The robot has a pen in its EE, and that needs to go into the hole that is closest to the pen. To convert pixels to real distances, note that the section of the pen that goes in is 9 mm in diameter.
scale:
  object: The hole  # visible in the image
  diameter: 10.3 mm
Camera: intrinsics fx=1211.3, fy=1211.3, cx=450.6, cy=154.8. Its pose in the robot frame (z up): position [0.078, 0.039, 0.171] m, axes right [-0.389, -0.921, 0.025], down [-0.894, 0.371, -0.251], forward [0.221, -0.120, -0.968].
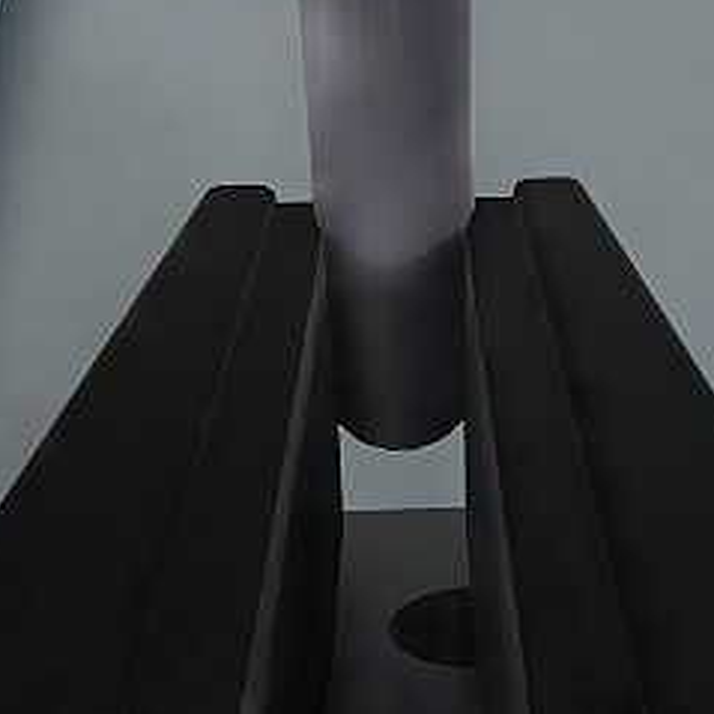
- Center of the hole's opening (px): (478, 624)
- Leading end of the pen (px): (402, 411)
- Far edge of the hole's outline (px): (474, 586)
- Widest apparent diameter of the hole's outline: 182 px
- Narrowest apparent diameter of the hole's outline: 81 px
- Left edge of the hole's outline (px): (387, 627)
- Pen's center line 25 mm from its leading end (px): (386, 37)
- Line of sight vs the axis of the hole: 65°
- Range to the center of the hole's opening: 7.3 cm
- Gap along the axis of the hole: 0.010 m
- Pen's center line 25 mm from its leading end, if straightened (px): (390, 4)
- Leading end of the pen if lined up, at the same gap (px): (473, 445)
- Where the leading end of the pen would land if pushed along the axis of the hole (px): (407, 573)

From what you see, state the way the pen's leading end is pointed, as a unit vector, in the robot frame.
[-0.68, 0.26, -0.68]

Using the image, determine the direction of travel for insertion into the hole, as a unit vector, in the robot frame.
[-0.89, 0.34, -0.31]

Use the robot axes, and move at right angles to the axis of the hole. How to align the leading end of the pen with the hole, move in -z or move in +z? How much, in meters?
+z, 0.007 m

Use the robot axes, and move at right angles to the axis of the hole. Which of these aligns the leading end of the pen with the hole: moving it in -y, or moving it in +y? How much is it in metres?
-y, 0.003 m

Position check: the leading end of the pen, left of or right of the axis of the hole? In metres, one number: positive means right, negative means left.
-0.004

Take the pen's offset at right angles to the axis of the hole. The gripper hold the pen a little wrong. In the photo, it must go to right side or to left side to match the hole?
Right side

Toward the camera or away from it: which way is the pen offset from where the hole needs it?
Away

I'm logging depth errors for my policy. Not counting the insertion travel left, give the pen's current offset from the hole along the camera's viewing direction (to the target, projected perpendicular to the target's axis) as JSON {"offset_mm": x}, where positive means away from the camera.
{"offset_mm": 7}

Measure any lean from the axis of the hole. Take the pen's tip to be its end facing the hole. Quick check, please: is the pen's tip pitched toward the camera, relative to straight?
No
